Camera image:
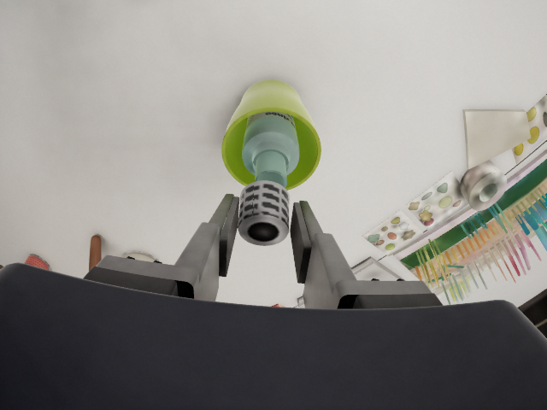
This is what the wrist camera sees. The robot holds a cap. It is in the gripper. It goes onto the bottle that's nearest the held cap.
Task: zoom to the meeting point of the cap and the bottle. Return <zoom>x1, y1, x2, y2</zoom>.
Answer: <zoom>210, 150, 320, 260</zoom>
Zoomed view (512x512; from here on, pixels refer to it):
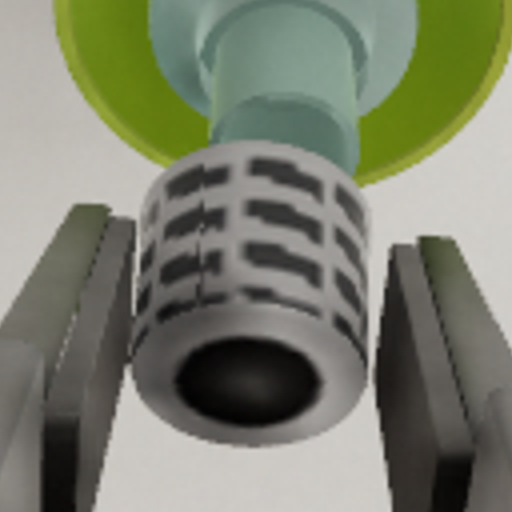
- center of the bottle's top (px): (284, 153)
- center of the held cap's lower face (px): (255, 228)
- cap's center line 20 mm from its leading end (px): (249, 360)
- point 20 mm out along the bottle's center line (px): (283, 255)
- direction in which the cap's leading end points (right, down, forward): [0.02, -0.72, 0.69]
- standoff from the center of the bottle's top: 20.9 mm
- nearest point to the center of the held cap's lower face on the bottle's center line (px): (283, 259)
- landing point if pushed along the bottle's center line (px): (258, 123)
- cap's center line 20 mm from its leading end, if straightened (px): (252, 350)

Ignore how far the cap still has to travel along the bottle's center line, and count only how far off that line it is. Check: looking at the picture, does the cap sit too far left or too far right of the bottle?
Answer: Too far left

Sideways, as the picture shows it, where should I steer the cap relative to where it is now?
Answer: Further right

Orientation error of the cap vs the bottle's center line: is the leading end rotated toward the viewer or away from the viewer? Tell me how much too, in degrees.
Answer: toward, 4.5°

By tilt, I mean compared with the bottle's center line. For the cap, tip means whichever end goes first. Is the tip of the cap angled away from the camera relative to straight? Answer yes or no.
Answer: no

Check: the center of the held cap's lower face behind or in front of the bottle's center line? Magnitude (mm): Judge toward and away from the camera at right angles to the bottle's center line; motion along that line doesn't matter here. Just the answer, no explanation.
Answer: in front, 4.9 mm
